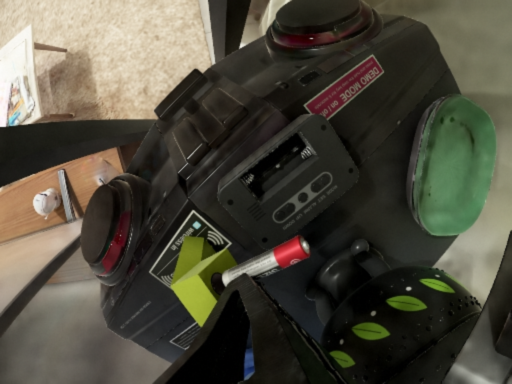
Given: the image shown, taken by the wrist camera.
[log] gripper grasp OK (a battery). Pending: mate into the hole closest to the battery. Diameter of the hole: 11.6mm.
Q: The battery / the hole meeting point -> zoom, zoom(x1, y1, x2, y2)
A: zoom(170, 200, 300, 330)
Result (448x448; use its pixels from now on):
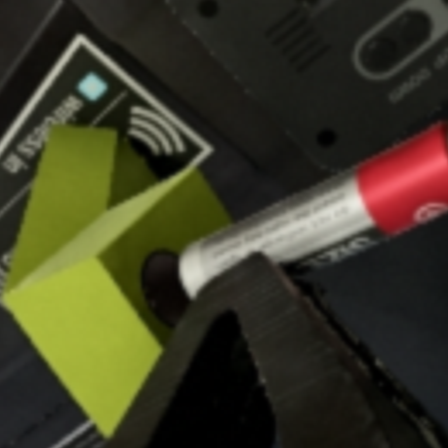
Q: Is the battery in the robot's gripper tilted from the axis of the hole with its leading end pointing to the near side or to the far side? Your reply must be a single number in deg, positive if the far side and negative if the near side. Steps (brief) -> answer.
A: If it were straight, the battery would be seen about 51° from end-on
It's seen about 53° from end-on
Its rear end leans 53 - 51 = 2° to the far side, so its leading end points to the near side
=> -2
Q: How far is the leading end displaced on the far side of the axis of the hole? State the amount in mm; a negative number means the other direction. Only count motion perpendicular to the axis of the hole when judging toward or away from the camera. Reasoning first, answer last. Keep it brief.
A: Leading end at (202, 277), hole at (172, 289)
Gap along the axis ≈ 8.7 mm
Pushed straight in, it lands at (160, 294)
Its miss has a component of 12.8 px to the near side
Scale that way ≈ 4.32 px/mm
Offset = 12.8 / 4.32 = 3.0 mm
=> -3.0
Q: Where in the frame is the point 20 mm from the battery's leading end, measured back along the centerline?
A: (312, 229)
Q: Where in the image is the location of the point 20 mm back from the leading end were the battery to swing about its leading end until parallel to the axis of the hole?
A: (310, 231)
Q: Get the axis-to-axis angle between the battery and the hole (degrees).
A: 2
